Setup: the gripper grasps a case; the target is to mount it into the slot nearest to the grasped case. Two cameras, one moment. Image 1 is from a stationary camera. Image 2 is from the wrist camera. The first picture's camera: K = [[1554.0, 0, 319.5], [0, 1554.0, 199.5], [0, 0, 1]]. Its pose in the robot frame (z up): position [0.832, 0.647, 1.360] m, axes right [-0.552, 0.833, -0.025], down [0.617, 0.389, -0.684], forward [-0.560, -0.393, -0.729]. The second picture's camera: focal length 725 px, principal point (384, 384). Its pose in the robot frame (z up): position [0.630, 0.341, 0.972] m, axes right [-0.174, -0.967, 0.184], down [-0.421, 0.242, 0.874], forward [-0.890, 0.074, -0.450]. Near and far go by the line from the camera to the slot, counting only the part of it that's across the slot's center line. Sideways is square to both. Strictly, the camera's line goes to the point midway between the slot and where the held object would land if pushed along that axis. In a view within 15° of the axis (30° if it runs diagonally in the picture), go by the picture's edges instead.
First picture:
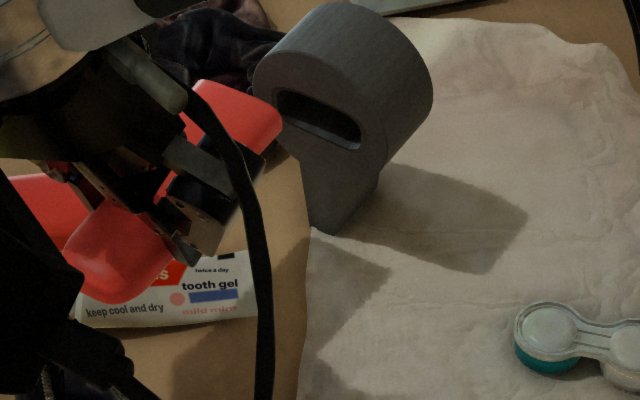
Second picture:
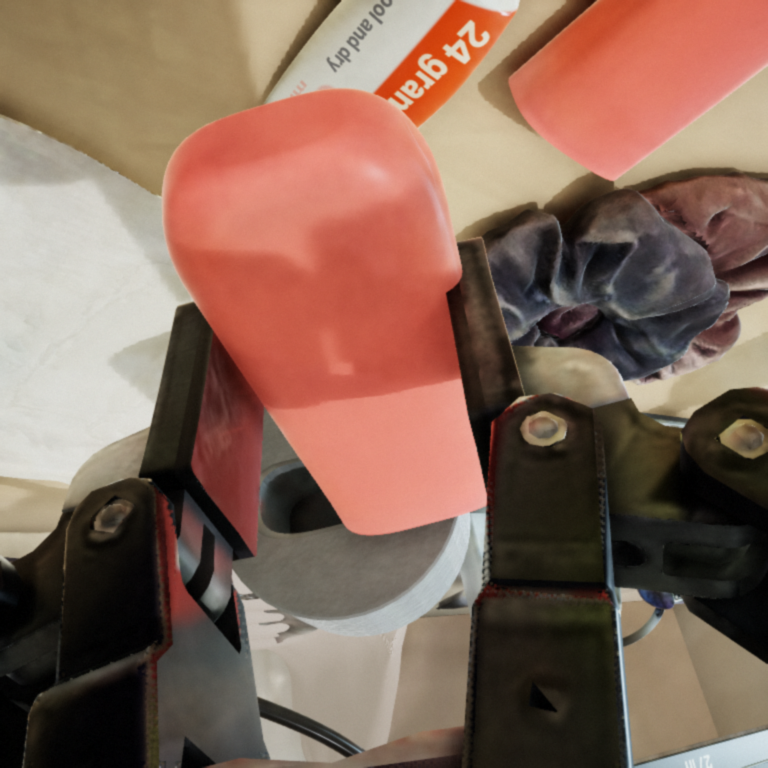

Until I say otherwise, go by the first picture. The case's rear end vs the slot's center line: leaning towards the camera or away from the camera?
away

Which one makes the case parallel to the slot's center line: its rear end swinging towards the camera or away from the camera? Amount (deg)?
towards, 4°

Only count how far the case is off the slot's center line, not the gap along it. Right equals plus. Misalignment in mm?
-27.6 mm
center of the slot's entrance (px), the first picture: (318, 118)
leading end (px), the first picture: (239, 104)
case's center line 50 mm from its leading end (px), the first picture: (170, 186)
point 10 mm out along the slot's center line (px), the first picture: (304, 132)
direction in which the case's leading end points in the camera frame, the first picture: [0.53, -0.69, 0.50]
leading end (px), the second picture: (424, 486)
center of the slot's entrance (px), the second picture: (334, 488)
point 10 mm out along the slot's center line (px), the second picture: (325, 477)
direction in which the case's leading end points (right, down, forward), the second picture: [0.22, 0.49, 0.84]
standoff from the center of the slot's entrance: 20.4 mm
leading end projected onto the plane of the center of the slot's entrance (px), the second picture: (433, 509)
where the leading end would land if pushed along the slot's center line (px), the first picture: (267, 76)

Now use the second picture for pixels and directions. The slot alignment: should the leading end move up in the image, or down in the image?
up
